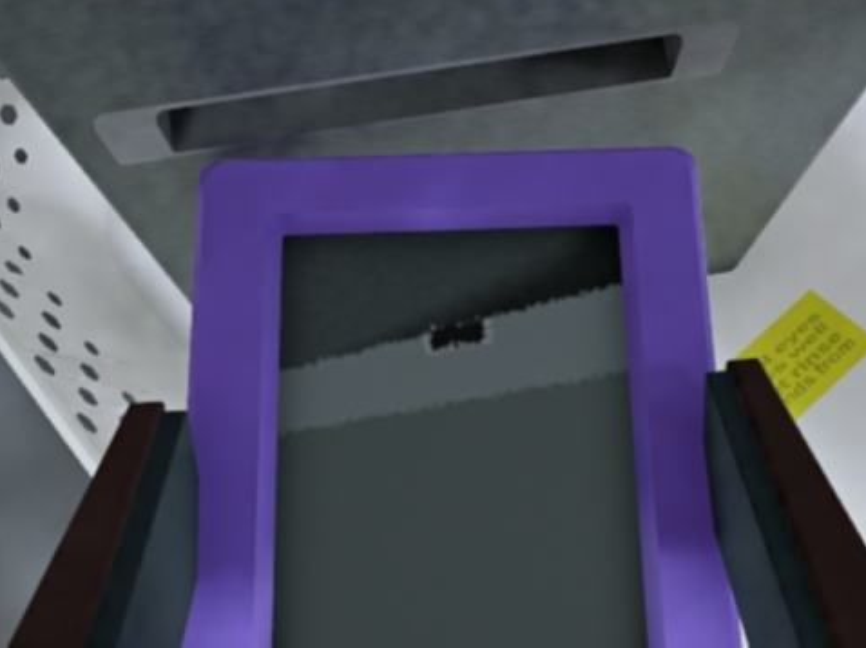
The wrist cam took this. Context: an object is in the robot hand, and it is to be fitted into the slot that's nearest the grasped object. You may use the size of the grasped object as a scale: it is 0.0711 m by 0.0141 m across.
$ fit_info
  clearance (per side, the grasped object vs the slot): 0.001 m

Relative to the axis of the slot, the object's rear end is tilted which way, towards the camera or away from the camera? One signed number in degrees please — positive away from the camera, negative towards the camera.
-5.2
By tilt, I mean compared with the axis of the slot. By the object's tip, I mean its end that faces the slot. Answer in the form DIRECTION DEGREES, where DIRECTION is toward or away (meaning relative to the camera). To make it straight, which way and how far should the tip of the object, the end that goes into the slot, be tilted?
toward 5.2
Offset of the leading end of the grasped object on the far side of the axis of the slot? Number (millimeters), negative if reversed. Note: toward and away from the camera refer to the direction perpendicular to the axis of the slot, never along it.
10.3
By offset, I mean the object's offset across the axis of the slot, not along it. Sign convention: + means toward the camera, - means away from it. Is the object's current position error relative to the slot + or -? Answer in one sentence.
The error is -.
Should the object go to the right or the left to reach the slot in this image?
The left
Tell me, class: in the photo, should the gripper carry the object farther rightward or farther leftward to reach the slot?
It should carry it farther leftward.
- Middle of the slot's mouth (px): (425, 93)
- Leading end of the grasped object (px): (450, 166)
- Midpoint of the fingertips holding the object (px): (452, 422)
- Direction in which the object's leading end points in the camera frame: [-0.05, -0.93, 0.37]
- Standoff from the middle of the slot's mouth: 7.7 mm
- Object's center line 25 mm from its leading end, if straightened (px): (479, 332)
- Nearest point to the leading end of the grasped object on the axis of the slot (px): (434, 144)
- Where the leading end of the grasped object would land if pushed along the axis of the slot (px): (441, 117)
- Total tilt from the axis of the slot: 9.5°
